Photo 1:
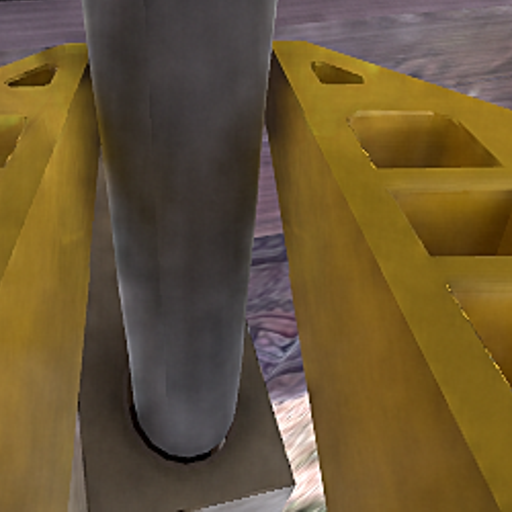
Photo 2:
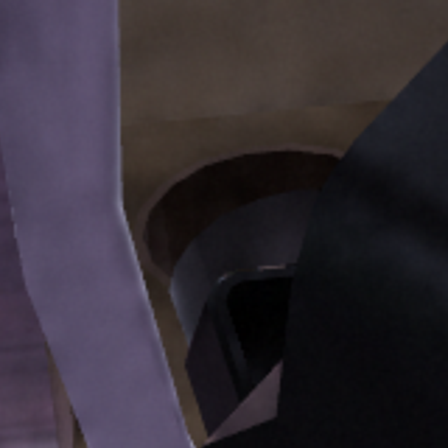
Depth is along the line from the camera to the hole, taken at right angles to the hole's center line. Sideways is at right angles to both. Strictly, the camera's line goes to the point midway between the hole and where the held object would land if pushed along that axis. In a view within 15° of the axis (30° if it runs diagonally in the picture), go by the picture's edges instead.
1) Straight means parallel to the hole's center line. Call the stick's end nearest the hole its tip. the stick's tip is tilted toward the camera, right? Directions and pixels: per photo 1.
no

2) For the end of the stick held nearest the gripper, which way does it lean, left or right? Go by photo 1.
left

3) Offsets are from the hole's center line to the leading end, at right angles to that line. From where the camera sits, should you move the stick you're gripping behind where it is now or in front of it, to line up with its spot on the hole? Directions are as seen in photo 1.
Behind

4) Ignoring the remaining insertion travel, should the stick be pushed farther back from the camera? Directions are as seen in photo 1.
Yes.

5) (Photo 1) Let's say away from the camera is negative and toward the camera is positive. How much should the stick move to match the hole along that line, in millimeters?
-2 mm
